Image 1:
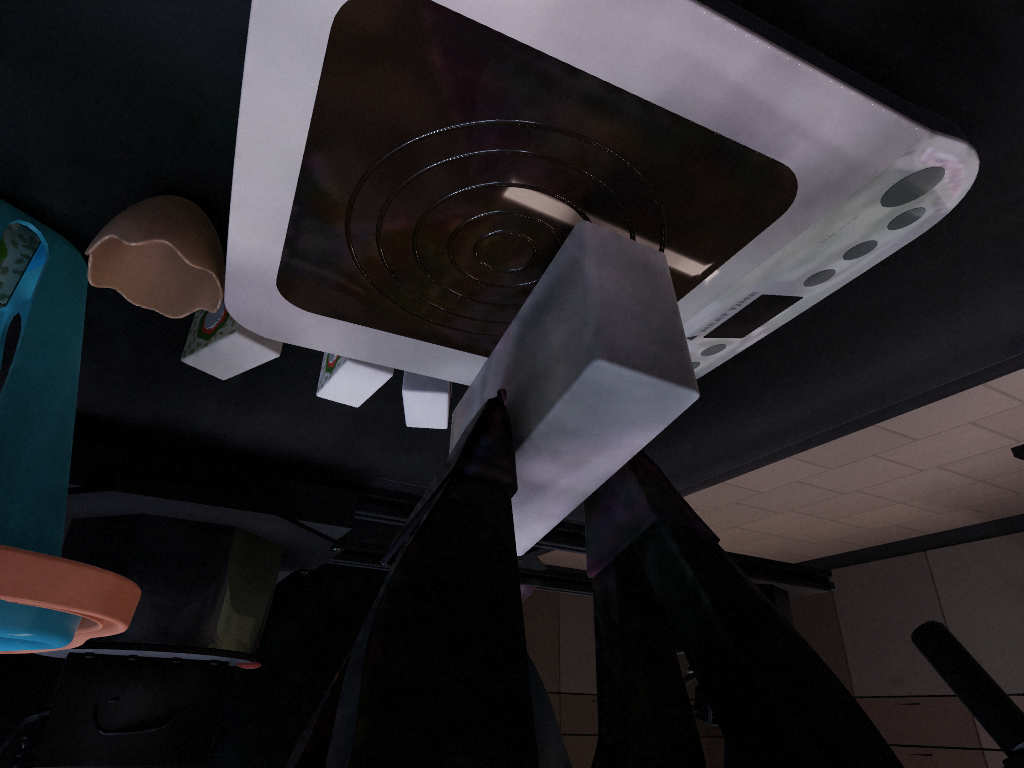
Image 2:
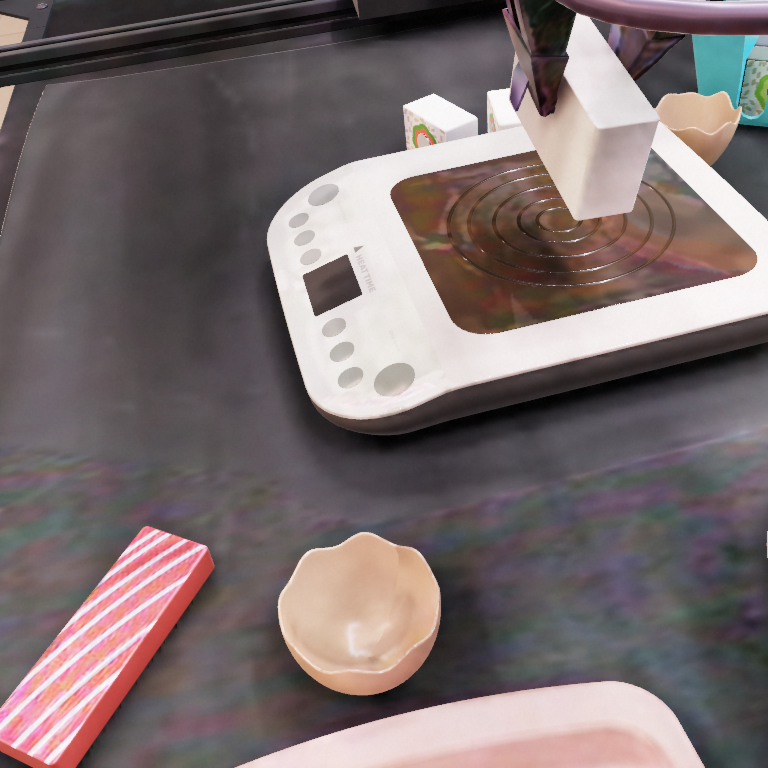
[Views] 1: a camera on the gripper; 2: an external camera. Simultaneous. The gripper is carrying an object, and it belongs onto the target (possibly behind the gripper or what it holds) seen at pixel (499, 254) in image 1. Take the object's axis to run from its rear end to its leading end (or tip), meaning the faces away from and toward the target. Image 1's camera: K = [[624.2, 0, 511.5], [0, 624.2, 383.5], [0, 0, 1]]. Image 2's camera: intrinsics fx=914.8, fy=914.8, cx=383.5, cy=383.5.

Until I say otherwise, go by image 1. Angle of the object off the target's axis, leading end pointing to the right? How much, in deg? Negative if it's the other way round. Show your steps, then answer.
Leading end at [544, 344]
30 mm back along its center line: [549, 452]
If it were straight, that would be at [545, 466]
The difference has a component of 2.7 px to the right
At about 4.84 px/mm, that's 2.7 / 4.84 = 0.6 mm
Its rear end leans asin(0.6 / 30) = 1° that way, so its leading end points to the left
Answer: -1
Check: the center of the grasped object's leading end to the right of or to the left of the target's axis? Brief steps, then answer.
Leading end at [544, 344], target at [499, 254]
Gap along the axis ≈ 37.1 mm
Pushed straight on, it lands at [544, 224]
Its miss has a component of 43.7 px to the right
Scale that way ≈ 3.7 px/mm
Offset = 43.7 / 3.7 = 11.8 mm
Answer: right
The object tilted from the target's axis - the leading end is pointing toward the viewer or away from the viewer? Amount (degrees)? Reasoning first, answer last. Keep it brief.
If it were straight, the object would be seen about 58° from end-on
It's seen about 46° from end-on
Its rear end leans 58 - 46 = 12° toward the viewer, so its leading end points away from the viewer
Answer: away, 12°
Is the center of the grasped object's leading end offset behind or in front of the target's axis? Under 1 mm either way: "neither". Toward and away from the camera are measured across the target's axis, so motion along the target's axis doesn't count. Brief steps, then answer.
Image 1: leading end at [544, 344], target at [499, 254]
Image 2: leading end at [566, 152], target at [561, 217]
Let g be the gap along the axis, d the offset away from image 1's camera, and s the offset to the right in image 1
s ≈ 11.8 mm
In image 1 it looks 20.3 mm out along the axis: 0.77 g + 0.64 d - 0.03 s = 20.3
In image 2 it looks 1.1 mm across the axis (right is positive): -0.74 d - 0.67 s = 1.1
Solving: g = 36.9 mm, d = -12.2 mm
Answer: in front
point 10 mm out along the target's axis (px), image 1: [498, 282]
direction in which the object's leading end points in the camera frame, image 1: [0.00, -0.77, 0.64]
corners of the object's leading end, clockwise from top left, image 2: [507, 99], [559, 91], [633, 212], [574, 222]
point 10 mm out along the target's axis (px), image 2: [562, 194]
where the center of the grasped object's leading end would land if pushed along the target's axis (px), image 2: [563, 241]
